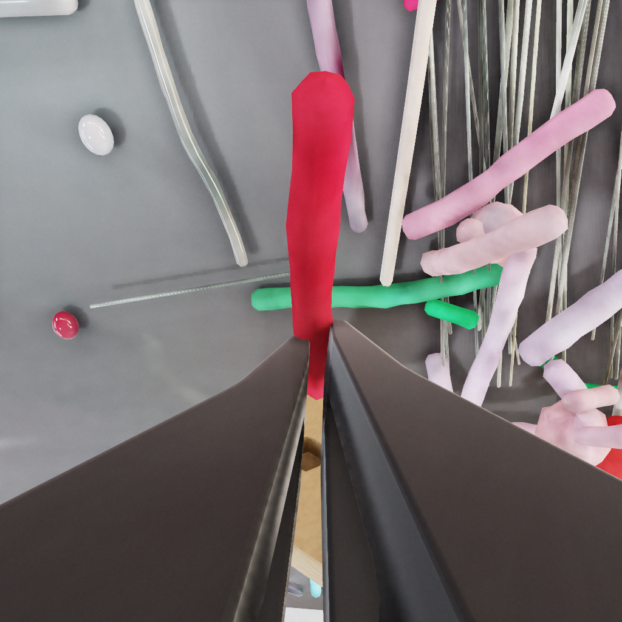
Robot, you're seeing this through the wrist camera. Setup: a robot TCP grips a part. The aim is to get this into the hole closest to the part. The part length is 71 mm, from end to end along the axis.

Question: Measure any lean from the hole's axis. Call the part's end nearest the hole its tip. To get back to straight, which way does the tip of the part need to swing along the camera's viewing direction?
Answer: Toward the camera
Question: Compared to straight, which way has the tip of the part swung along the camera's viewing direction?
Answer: Away from the camera
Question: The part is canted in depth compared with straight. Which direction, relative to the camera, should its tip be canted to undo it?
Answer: Toward the camera
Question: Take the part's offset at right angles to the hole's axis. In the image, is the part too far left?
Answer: No
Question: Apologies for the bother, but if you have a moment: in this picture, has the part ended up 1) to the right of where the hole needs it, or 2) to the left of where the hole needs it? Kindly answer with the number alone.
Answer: 1
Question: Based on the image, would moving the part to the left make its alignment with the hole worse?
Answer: No
